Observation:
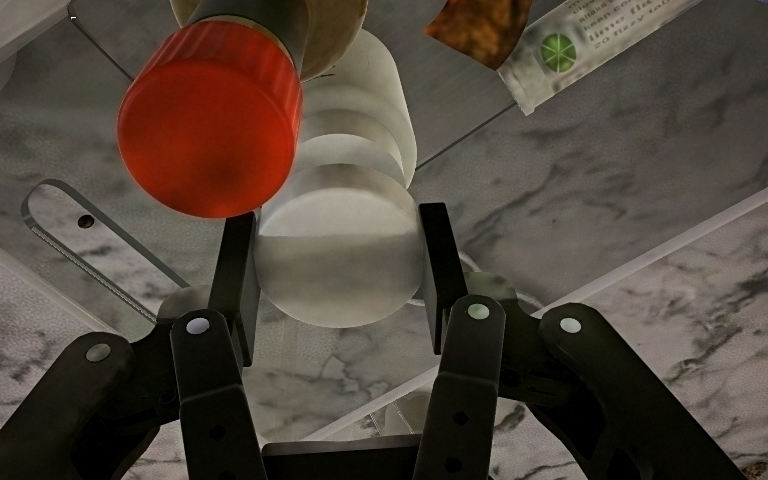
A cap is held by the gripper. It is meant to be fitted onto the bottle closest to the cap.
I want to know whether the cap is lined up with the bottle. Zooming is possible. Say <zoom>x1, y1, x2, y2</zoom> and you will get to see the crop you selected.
<zoom>190, 40, 460, 310</zoom>
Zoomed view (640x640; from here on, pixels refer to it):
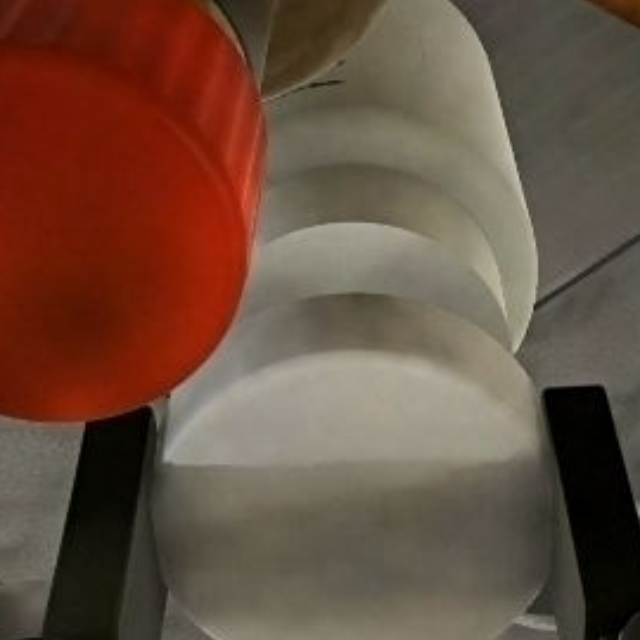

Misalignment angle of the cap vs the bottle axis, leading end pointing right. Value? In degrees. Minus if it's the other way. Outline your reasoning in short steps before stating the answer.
Leading end at (356,464)
10 mm back along its center line: (357,514)
If it were straight, that would be at (356,513)
The difference has a component of 0.5 px right
At about 8.8 px/mm, that's 0.5 / 8.8 = 0.1 mm
Its tail end leans asin(0.1 / 10) = 1° that way, so its leading end points left
=> -1

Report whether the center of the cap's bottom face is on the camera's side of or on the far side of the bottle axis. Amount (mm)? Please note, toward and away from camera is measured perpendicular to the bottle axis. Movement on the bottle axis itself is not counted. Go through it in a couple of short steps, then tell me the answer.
Leading end at (356,464), bottle at (354,368)
Gap along the axis ≈ 17.0 mm
Pushed straight on, it lands at (355,389)
Its miss has a component of 21.8 px away from the camera
Scale that way ≈ 6.69 px/mm
Offset = 21.8 / 6.69 = 3.3 mm
=> Far side, 3.3 mm

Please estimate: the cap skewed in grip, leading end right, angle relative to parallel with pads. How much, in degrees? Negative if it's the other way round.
0

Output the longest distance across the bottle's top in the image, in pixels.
320 px

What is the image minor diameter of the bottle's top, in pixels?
273 px

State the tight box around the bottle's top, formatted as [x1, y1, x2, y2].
[193, 222, 513, 498]

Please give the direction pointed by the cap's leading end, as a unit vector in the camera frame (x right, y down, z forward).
[-0.07, -0.57, 0.82]
